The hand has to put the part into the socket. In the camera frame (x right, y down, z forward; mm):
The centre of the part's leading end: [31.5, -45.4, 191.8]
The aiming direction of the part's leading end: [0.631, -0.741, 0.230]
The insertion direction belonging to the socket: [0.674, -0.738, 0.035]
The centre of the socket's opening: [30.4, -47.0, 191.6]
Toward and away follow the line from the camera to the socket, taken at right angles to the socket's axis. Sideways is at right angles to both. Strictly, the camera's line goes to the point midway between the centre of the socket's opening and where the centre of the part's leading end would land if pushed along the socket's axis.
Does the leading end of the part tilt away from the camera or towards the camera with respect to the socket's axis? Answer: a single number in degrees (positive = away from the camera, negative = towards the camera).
11

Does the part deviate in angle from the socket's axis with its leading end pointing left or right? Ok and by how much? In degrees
left, 1°

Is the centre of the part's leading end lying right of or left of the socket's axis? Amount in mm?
right, 1.9 mm
